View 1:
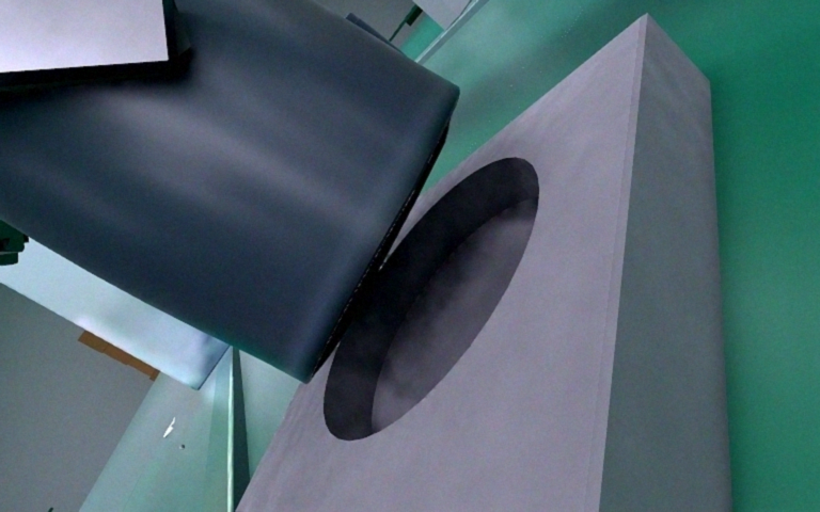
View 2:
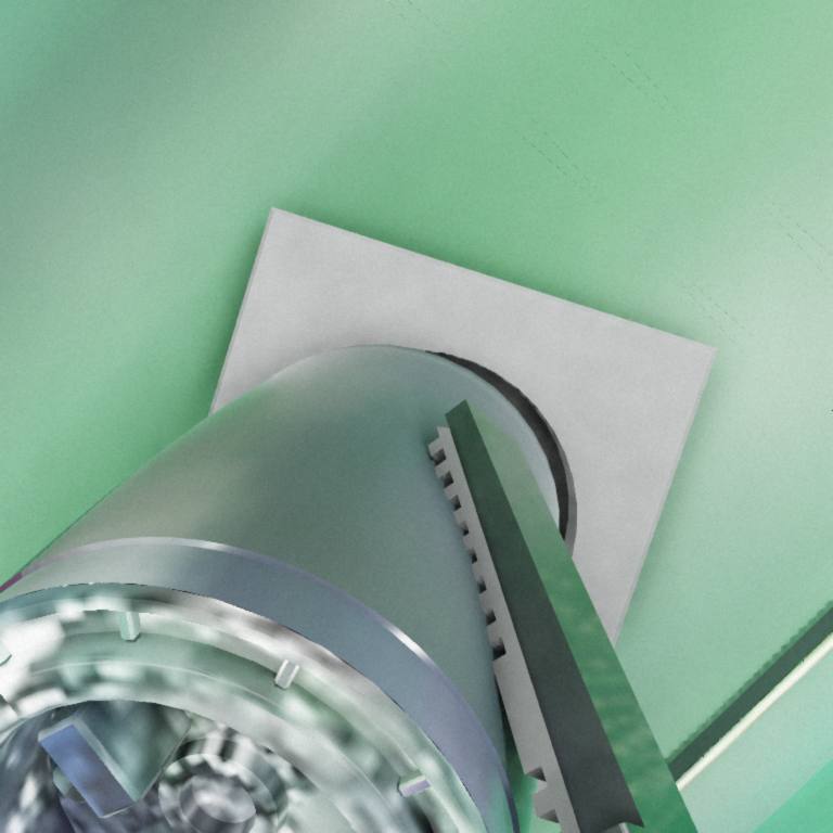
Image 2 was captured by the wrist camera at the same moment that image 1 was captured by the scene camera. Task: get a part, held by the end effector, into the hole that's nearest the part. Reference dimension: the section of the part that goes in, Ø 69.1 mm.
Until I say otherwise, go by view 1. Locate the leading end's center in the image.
(393, 242)
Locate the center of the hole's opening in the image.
(417, 286)
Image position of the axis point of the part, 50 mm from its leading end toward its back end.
(189, 130)
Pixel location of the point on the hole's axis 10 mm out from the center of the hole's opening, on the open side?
(381, 261)
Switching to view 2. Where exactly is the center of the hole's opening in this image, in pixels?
(409, 515)
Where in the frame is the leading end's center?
(384, 510)
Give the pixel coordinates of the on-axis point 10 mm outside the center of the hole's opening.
(406, 524)
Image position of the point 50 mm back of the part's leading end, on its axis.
(304, 652)
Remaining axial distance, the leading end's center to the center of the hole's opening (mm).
10 mm
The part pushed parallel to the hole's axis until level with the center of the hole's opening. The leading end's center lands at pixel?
(388, 502)
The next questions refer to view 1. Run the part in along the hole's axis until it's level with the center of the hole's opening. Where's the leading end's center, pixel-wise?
(427, 267)
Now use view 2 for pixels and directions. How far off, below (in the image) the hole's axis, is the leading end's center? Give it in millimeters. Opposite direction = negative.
-3
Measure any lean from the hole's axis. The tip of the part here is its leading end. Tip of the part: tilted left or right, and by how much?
Right by 8°
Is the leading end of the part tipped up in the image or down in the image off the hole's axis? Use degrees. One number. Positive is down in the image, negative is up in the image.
-14
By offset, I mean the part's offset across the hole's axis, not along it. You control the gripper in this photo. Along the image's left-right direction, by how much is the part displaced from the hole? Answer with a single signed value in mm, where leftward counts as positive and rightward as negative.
+5 mm
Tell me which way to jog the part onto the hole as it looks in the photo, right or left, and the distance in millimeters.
Right, 5 millimeters
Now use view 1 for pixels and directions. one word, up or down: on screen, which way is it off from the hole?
up
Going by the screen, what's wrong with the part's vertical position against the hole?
It's high
